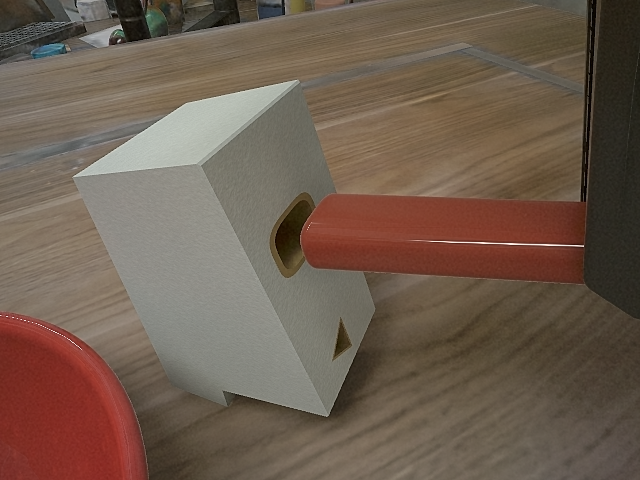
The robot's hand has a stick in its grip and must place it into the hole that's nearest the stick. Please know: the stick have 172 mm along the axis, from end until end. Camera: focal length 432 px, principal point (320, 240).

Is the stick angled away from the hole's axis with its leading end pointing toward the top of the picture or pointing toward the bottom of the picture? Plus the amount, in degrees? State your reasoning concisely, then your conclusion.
Leading end at (312, 229)
50 mm back along its center line: (534, 241)
If it were straight, that would be at (534, 229)
The difference has a component of 12.3 px toward the bottom of the picture
At about 5.11 px/mm, that's 12.3 / 5.11 = 2.4 mm
Its back end leans asin(2.4 / 50) = 3° that way, so its leading end points toward the top of the picture
Final answer: Up, 3°
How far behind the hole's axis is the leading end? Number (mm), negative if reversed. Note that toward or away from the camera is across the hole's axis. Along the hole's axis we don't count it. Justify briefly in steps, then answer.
Leading end at (312, 229), hole at (297, 233)
Gap along the axis ≈ 10.9 mm
Pushed straight in, it lands at (277, 229)
Its miss has a component of 19.6 px toward the viewer
Scale that way ≈ 2.09 px/mm
Offset = 19.6 / 2.09 = 9.4 mm
Final answer: -9.4
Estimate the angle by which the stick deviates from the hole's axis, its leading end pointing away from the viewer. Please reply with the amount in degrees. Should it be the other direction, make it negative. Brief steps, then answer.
If it were straight, the stick would be seen about 59° from end-on
It's seen about 62° from end-on
Its back end leans 62 - 59 = 3° away from the viewer, so its leading end points toward the viewer
Final answer: -3
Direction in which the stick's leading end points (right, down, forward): [-0.89, -0.06, 0.45]
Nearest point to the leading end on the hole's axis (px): (330, 234)
